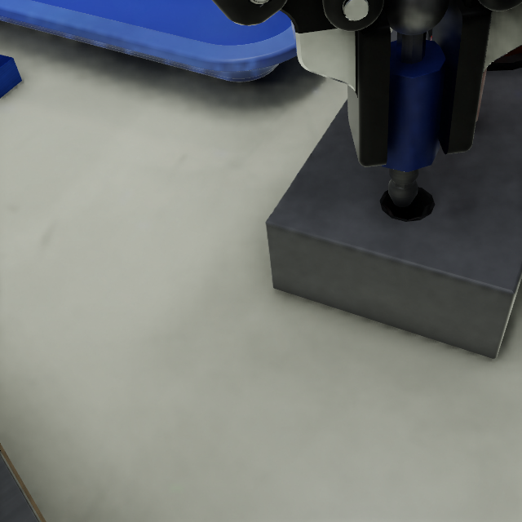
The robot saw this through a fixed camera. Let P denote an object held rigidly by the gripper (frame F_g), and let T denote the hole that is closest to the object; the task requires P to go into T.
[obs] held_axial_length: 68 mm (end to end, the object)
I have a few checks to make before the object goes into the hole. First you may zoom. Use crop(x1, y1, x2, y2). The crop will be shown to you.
crop(300, 100, 470, 270)
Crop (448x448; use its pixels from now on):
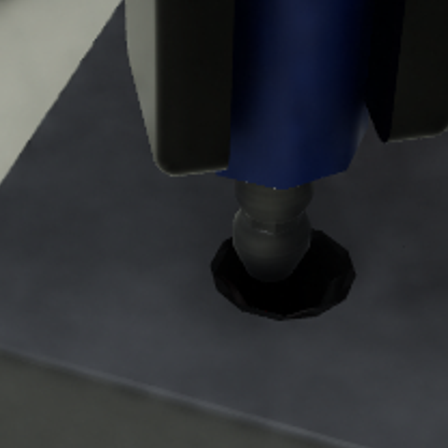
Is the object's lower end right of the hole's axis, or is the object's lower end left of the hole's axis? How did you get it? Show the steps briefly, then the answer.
Bottom at [269, 267], hole at [282, 270]
Gap along the axis ≈ 2.6 mm
Pushed straight in, it lands at [268, 285]
Its miss has a component of 13.1 px left
Scale that way ≈ 9.49 px/mm
Offset = 13.1 / 9.49 = 1.4 mm
Answer: left
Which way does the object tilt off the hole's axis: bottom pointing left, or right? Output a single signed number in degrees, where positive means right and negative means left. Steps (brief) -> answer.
Bottom at [269, 267]
30 mm back along its center line: [282, 34]
If it were straight, that would be at [290, 33]
The difference has a component of 7.9 px left
At about 10.86 px/mm, that's 7.9 / 10.86 = 0.7 mm
Its top leans asin(0.7 / 30) = 1° that way, so its bottom points right
Answer: 1
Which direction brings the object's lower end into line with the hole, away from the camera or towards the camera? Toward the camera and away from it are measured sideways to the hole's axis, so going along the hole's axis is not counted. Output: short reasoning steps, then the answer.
Bottom at [269, 267], hole at [282, 270]
Gap along the axis ≈ 2.6 mm
Pushed straight in, it lands at [268, 285]
Its miss has a component of 16.5 px towards the camera
Scale that way ≈ 6.41 px/mm
Offset = 16.5 / 6.41 = 2.6 mm
Answer: away
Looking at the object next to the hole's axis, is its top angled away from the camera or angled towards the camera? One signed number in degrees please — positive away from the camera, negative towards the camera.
0
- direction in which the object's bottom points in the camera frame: [0.11, 0.67, 0.74]
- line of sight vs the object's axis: 47°
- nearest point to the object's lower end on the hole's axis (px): [284, 252]
